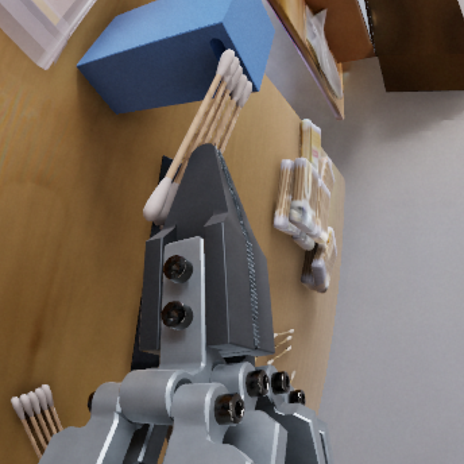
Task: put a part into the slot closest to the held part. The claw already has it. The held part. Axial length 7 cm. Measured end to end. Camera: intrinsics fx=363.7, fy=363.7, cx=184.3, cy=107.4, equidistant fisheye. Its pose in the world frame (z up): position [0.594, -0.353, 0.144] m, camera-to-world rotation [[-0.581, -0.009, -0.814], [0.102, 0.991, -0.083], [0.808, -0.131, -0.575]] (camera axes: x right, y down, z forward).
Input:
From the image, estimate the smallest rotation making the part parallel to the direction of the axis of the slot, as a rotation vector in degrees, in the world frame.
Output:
[3, -3, 0]

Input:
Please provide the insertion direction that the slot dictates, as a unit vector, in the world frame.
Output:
[-0.69, -0.73, 0.00]

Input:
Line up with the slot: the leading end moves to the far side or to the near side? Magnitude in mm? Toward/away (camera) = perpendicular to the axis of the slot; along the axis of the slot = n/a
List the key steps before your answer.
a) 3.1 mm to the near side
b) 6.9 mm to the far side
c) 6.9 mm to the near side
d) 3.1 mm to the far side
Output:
Leading end at (239, 67), slot at (224, 60)
Gap along the axis ≈ 4.0 mm
Pushed straight in, it lands at (242, 60)
Its miss has a component of 5.8 px to the near side
Scale that way ≈ 1.89 px/mm
Offset = 5.8 / 1.89 = 3.1 mm
Answer: d

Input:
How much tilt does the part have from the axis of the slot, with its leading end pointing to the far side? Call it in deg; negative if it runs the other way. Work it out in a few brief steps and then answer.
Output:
If it were straight, the part would be seen about 42° from end-on
It's seen about 46° from end-on
Its tail end leans 46 - 42 = 4° to the far side, so its leading end points to the near side
Answer: -4

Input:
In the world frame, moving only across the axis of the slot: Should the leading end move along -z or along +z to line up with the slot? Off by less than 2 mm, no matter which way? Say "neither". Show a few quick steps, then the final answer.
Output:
Move right ≈ -6.5 mm, along [-0.48, 0.45, 0.75]
Move to the far side ≈ 3.0 mm, along [-0.55, 0.52, -0.66]
z: -6.5 × 0.75 + 3.0 × -0.66 = -6.9 mm
Answer: -z

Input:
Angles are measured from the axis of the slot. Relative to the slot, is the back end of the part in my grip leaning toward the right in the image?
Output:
No

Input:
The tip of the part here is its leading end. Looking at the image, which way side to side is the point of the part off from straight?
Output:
Right

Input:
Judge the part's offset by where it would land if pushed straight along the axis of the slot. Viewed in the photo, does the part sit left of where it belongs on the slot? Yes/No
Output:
No

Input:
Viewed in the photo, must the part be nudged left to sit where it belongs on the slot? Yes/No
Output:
Yes
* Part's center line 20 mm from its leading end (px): (223, 105)
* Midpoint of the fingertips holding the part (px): (205, 141)
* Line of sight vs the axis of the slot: 42 degrees
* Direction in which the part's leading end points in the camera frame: [0.39, -0.73, 0.57]
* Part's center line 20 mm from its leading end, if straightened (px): (226, 104)
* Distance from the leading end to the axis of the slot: 7.1 mm
